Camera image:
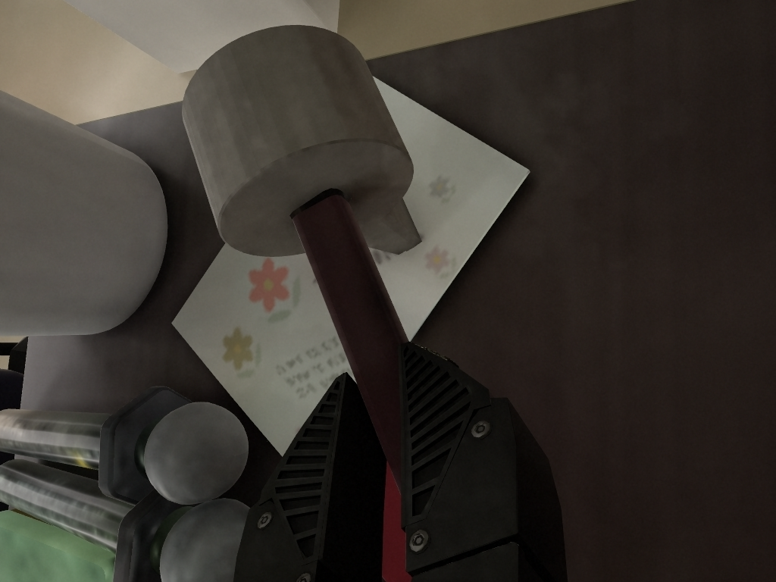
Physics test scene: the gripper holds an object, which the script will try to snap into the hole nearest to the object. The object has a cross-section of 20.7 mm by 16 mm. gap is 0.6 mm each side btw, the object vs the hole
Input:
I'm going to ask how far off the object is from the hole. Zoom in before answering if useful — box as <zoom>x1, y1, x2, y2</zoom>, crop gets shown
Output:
<zoom>210, 100, 480, 370</zoom>
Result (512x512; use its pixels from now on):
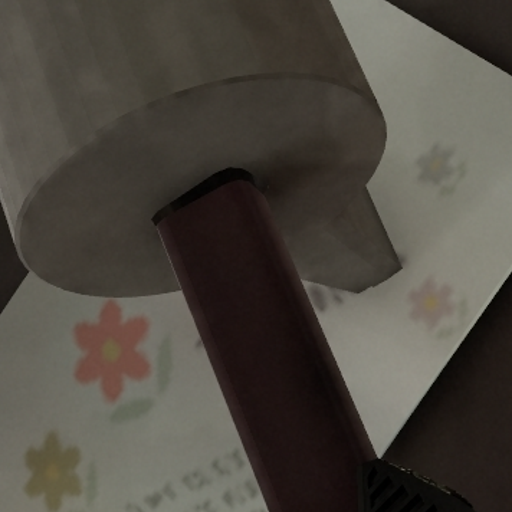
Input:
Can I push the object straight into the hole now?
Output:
Not yet. Roll the object 9.2° anticlockwise, as seen from its back end. Then push it straight in.
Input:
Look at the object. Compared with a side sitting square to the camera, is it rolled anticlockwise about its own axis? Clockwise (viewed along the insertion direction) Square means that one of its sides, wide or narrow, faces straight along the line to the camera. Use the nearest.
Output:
yes
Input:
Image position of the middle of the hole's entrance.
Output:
(210, 203)
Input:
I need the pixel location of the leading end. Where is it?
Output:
(211, 213)
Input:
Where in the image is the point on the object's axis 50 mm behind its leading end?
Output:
(306, 441)
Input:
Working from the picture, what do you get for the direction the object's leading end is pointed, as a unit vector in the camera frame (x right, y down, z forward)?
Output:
[-0.38, -0.89, 0.25]
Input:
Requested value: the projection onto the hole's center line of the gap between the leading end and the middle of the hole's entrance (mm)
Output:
2 mm
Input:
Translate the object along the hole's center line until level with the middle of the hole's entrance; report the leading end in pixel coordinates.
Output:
(208, 203)
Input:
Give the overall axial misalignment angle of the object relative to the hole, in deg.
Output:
1.5°
